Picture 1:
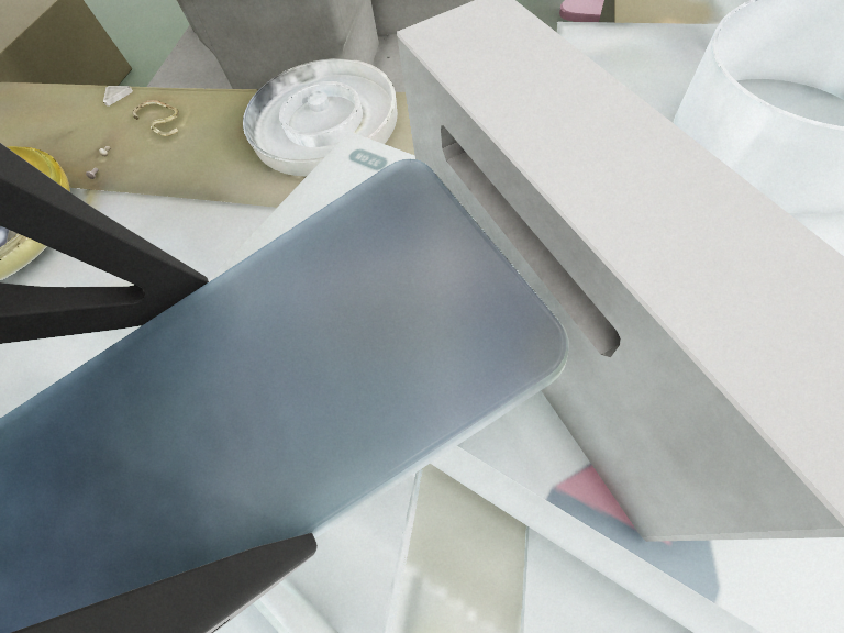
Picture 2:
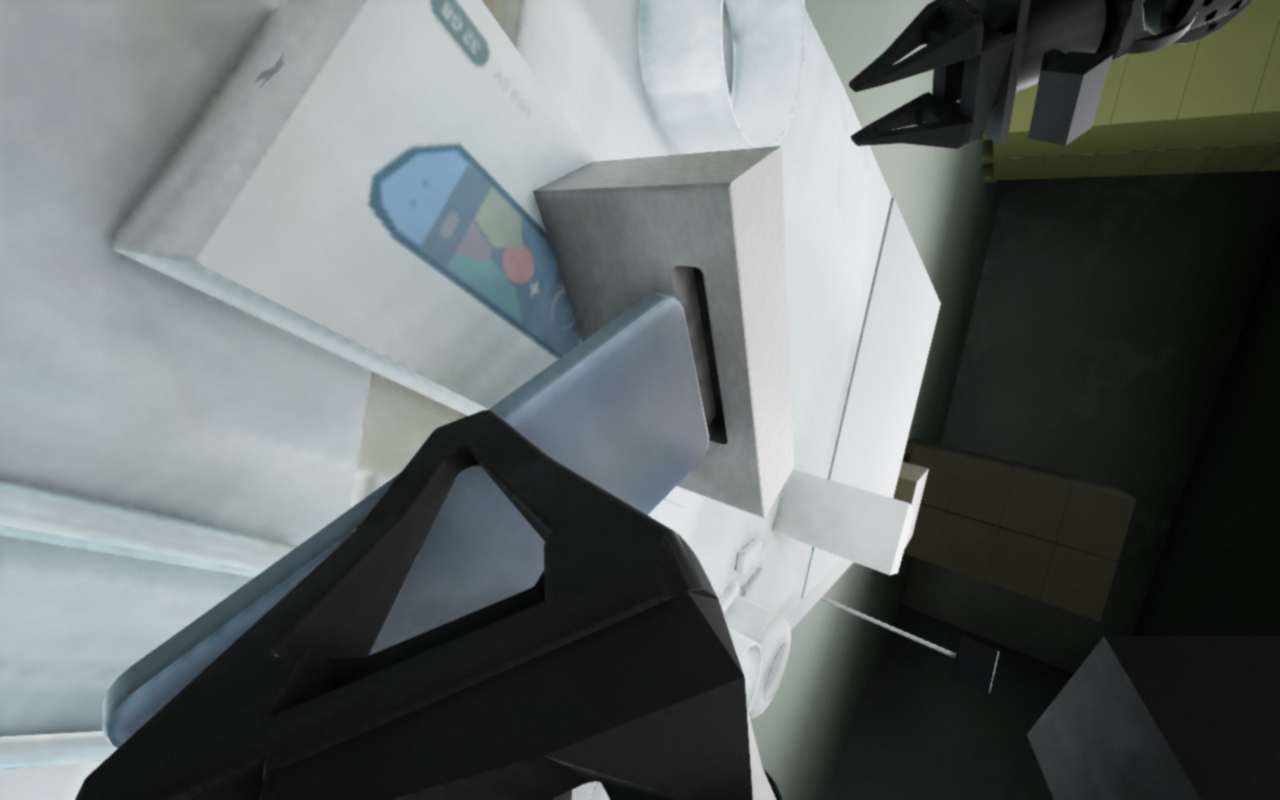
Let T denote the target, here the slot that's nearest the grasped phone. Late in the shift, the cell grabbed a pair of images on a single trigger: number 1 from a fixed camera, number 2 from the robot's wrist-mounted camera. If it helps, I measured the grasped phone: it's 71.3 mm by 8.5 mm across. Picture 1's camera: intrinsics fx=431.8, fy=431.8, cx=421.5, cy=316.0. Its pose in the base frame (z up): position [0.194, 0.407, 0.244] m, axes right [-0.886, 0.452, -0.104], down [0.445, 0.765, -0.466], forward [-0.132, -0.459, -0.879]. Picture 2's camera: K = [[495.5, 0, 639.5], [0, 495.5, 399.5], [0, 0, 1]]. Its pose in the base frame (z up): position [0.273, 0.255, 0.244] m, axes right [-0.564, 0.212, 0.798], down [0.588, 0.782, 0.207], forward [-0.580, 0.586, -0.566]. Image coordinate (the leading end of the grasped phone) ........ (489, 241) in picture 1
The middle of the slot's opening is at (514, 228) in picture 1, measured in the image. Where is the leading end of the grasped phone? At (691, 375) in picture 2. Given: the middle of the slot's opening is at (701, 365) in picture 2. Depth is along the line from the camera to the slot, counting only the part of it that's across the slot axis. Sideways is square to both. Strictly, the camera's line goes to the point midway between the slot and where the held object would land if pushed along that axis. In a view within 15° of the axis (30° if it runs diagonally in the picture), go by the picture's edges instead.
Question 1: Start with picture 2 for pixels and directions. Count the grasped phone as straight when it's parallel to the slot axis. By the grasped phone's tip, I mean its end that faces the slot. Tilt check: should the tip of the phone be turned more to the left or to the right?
left
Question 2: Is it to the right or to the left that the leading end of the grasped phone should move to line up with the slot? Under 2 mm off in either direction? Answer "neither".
neither
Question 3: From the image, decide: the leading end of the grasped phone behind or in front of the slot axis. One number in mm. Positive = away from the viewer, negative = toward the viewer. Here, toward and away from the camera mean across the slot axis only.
0.3
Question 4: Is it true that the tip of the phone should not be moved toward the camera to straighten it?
Yes
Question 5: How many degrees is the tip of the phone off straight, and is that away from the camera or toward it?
8°, toward the camera
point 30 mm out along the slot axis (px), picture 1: (404, 281)
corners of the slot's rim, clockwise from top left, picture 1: (439, 121), (624, 339), (607, 362), (442, 156)
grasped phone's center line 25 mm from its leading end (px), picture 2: (642, 418)
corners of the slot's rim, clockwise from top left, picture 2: (669, 265), (701, 267), (728, 446), (701, 438)
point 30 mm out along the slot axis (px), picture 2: (655, 416)
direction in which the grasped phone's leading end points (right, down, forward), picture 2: [0.68, -0.58, 0.45]
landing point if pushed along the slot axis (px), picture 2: (700, 364)
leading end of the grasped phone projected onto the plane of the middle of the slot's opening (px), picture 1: (513, 229)
